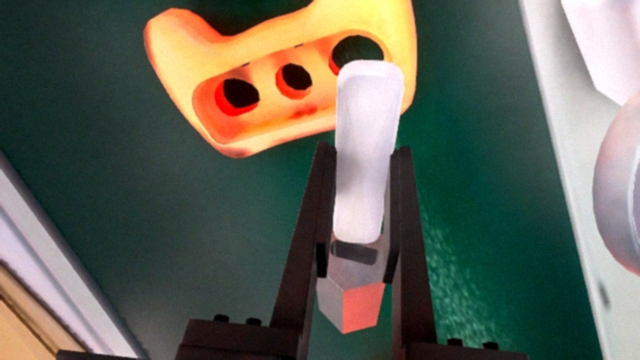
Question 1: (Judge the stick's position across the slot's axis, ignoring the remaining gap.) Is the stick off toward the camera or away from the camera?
away from the camera
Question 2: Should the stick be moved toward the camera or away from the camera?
toward the camera
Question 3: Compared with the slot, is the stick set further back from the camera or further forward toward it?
Further back
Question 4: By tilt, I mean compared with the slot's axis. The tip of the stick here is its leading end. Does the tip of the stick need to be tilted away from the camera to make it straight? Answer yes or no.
yes
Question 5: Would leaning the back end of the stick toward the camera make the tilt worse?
No
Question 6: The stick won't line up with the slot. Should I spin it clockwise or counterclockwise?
Spin it 11° clockwise.
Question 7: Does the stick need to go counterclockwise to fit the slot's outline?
No
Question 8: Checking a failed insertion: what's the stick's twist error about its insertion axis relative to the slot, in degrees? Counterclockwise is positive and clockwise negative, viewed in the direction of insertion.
11°
